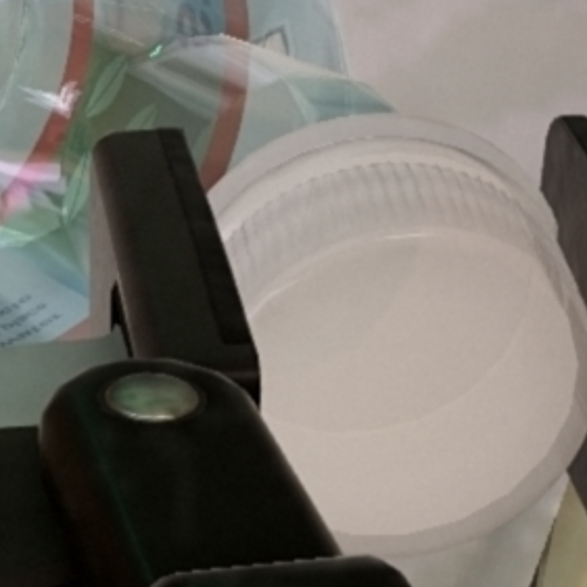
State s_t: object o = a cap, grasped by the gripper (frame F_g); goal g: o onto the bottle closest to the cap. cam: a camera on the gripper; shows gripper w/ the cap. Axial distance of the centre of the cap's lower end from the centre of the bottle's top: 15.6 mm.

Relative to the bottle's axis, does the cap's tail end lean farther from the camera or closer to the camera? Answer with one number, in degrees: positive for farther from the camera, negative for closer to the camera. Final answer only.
-15
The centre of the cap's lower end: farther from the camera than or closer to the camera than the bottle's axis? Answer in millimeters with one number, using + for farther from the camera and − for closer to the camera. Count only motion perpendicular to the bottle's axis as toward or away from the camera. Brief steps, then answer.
Leading end at (363, 292), bottle at (296, 229)
Gap along the axis ≈ 15.6 mm
Pushed straight on, it lands at (247, 239)
Its miss has a component of 40.1 px closer to the camera
Scale that way ≈ 10.54 px/mm
Offset = 40.1 / 10.54 = 3.8 mm
Answer: -3.8
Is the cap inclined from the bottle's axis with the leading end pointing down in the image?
No
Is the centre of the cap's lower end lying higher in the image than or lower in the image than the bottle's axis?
Lower
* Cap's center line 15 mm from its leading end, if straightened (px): (492, 351)
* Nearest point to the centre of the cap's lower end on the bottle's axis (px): (414, 280)
